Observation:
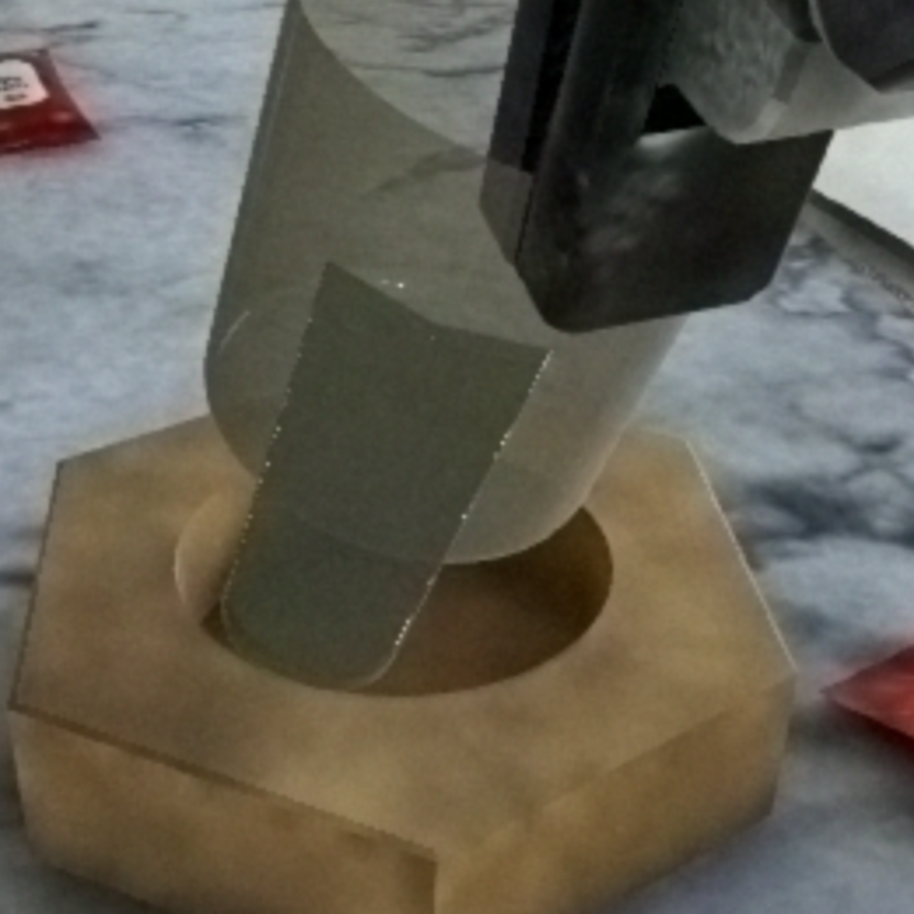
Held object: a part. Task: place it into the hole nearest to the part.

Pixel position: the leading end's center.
(399, 416)
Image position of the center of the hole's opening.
(394, 552)
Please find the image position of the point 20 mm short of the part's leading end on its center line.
(454, 275)
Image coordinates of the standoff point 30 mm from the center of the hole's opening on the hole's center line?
(397, 318)
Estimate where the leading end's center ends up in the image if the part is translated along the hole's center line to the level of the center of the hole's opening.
(397, 554)
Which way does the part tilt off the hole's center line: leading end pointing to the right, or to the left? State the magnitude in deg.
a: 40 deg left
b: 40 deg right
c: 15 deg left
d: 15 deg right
c
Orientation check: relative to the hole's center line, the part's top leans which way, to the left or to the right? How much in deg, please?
15 deg right
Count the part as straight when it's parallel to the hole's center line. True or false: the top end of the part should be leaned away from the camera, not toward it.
True
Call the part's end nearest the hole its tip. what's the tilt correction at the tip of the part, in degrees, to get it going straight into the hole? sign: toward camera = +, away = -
+13°
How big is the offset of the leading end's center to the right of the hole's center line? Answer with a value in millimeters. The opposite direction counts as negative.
0.3
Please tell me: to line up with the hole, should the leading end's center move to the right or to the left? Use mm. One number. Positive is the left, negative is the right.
0.3
